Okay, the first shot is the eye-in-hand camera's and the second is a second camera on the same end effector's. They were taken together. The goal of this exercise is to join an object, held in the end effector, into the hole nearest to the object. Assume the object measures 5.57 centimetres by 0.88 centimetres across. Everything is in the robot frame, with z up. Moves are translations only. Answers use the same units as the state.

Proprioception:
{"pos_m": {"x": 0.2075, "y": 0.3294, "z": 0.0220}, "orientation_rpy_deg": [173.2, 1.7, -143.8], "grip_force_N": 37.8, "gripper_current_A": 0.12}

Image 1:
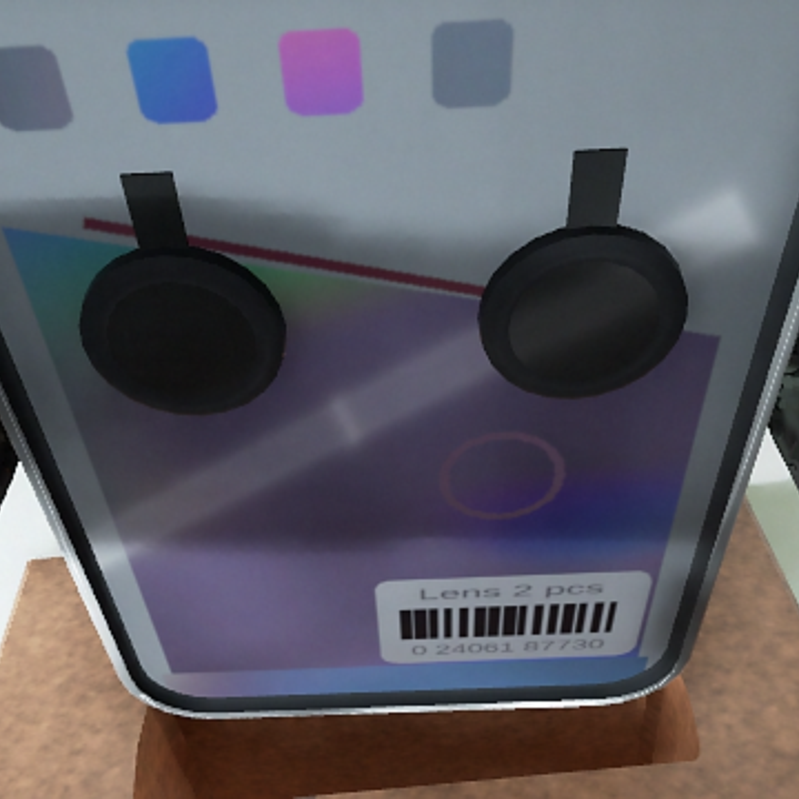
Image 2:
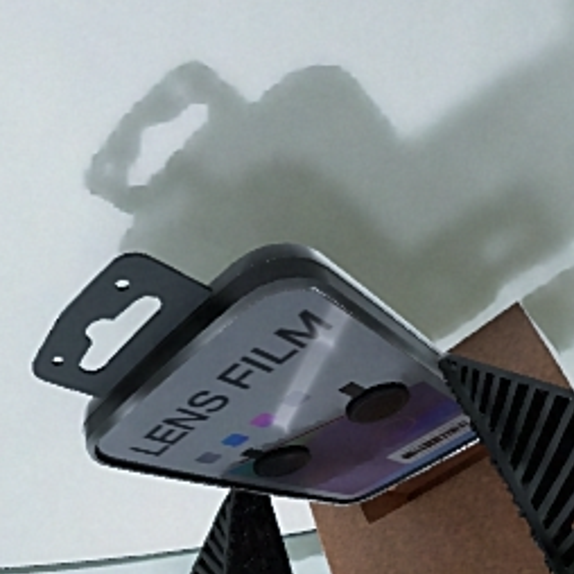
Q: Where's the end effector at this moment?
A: {"x": 0.2075, "y": 0.3294, "z": 0.0220}
